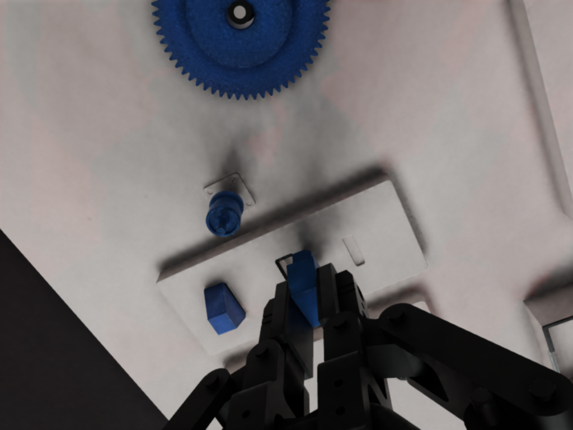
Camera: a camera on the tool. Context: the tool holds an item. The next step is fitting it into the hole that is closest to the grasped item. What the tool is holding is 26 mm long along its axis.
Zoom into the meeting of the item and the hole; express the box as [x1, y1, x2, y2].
[220, 200, 380, 360]
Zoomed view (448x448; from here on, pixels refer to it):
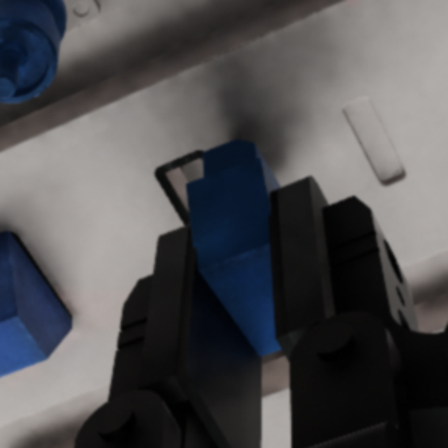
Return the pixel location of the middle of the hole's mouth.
(215, 204)
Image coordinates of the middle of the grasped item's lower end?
(247, 179)
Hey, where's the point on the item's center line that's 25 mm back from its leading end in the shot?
(265, 296)
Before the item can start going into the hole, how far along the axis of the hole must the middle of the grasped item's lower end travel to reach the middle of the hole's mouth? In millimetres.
5.0 mm
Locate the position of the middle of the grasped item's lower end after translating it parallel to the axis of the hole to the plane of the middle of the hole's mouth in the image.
(246, 162)
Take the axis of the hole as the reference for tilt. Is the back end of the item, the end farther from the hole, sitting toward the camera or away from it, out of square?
Away from it
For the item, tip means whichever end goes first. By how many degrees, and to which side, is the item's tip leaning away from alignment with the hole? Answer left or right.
2.4 degrees, left
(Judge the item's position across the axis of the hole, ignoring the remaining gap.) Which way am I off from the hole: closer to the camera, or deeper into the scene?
Closer to the camera.
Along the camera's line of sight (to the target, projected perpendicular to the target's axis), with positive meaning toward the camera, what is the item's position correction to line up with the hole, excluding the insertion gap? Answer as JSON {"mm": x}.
{"mm": -7.8}
